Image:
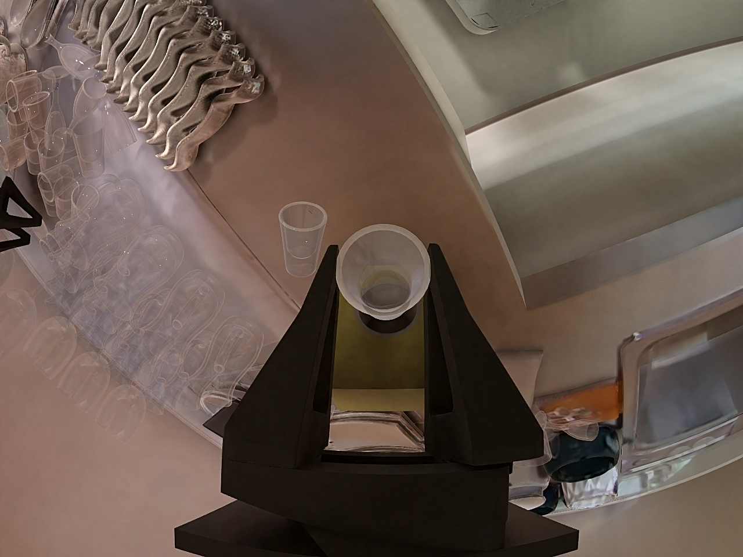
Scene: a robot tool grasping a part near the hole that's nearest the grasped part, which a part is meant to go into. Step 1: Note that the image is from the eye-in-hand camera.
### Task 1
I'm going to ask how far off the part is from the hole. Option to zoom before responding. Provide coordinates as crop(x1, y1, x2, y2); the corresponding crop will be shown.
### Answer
crop(260, 100, 510, 350)
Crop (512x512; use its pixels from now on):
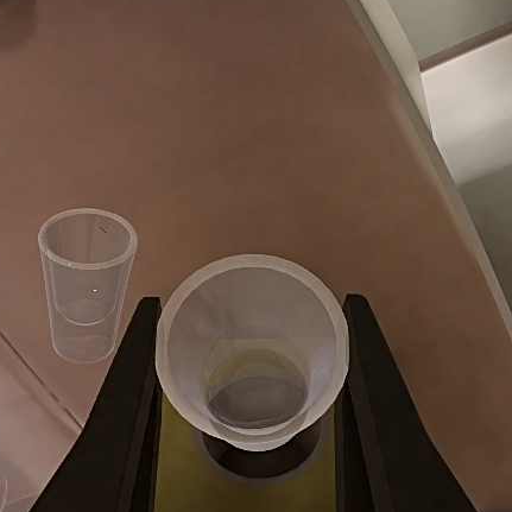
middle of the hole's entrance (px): (260, 424)
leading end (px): (257, 401)
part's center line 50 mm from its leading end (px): (251, 345)
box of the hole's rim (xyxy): [201, 376, 320, 478]
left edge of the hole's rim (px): (201, 430)
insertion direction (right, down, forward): [0.08, 0.58, 0.81]
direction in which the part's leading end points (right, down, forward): [0.06, 0.24, 0.97]
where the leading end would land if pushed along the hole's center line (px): (259, 422)
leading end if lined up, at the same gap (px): (259, 404)
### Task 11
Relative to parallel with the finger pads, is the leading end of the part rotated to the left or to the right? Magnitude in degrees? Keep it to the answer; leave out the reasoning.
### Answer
right, 4°
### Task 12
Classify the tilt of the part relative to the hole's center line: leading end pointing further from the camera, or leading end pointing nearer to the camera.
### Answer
further
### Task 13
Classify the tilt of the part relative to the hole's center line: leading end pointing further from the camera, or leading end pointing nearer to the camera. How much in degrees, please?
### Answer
further, 21°
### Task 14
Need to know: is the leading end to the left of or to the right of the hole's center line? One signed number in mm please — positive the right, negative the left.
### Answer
-0.4
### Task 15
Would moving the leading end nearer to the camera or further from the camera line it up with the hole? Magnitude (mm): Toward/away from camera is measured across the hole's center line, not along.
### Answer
nearer, 0.7 mm
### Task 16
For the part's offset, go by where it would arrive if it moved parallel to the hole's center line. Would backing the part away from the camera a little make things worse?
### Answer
Yes
